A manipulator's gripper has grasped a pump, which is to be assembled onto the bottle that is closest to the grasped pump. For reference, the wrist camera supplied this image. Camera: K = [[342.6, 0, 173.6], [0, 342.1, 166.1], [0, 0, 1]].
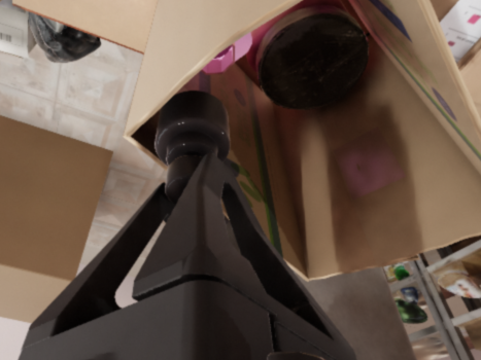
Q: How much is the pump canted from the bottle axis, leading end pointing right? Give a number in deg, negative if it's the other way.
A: -1
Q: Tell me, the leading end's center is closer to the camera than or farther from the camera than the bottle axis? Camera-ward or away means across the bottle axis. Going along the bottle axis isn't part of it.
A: Closer
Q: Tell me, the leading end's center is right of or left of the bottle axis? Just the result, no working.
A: Left
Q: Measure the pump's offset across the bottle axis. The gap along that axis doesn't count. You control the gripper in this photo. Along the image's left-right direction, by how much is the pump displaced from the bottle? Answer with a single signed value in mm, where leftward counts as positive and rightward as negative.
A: +10.4 mm
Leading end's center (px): [193, 120]
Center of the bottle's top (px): [213, 55]
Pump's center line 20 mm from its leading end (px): [192, 146]
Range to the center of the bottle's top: 23.9 cm
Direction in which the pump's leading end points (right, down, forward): [0.06, -0.71, 0.70]
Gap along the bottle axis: 72.6 mm
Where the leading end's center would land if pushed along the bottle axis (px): [197, 52]
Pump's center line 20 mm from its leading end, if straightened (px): [191, 146]
